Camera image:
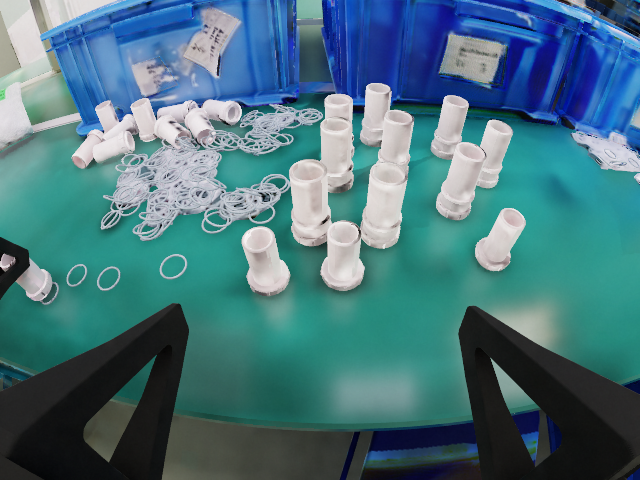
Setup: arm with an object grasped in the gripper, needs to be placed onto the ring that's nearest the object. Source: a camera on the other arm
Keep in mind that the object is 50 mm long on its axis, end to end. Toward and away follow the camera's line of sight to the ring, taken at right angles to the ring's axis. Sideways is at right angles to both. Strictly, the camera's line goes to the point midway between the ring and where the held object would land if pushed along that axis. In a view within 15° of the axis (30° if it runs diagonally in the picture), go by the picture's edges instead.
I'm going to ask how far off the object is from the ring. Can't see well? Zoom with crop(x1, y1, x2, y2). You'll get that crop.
crop(0, 240, 100, 340)
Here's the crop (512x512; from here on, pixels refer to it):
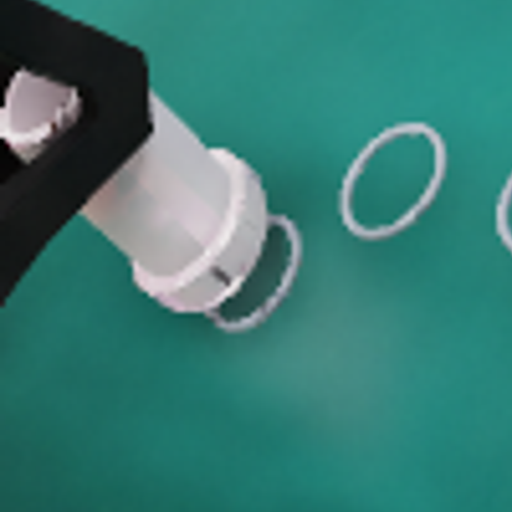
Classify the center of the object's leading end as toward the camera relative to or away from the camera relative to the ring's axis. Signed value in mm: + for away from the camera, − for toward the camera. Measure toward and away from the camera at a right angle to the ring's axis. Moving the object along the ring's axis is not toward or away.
9.0
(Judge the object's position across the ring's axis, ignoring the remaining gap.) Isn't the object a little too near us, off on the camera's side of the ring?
No
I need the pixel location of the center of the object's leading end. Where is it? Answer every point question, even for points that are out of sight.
(218, 249)
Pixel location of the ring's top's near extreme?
(279, 296)
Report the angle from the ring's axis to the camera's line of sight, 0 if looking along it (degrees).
54°
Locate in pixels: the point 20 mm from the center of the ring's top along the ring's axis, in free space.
(183, 207)
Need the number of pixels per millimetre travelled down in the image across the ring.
5.3
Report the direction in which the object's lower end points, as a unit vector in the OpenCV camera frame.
[0.04, 0.62, 0.78]
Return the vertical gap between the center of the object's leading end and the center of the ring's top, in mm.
2.1 mm
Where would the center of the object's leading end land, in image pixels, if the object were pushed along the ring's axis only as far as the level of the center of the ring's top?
(225, 255)
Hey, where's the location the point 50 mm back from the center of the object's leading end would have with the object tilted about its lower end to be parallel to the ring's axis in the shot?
(50, 81)
